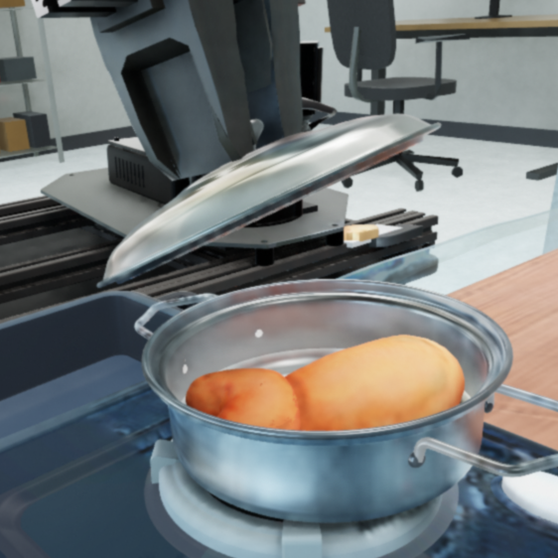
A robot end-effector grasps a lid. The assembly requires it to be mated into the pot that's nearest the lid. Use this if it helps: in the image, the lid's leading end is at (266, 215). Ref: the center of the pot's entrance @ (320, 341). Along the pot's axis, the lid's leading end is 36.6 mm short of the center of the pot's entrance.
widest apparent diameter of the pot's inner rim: 356 px
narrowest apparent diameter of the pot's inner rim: 149 px
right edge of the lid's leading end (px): (439, 134)
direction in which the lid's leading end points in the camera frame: [0.42, 0.90, 0.14]
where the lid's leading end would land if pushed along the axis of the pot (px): (271, 343)
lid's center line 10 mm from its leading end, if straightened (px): (265, 177)
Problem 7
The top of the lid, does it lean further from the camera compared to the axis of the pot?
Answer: yes
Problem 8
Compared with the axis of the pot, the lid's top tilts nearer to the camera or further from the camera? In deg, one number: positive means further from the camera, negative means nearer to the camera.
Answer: 14
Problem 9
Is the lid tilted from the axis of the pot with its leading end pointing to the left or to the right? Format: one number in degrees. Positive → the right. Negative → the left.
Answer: 23
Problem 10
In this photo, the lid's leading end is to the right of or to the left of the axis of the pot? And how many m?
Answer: 0.014 m left
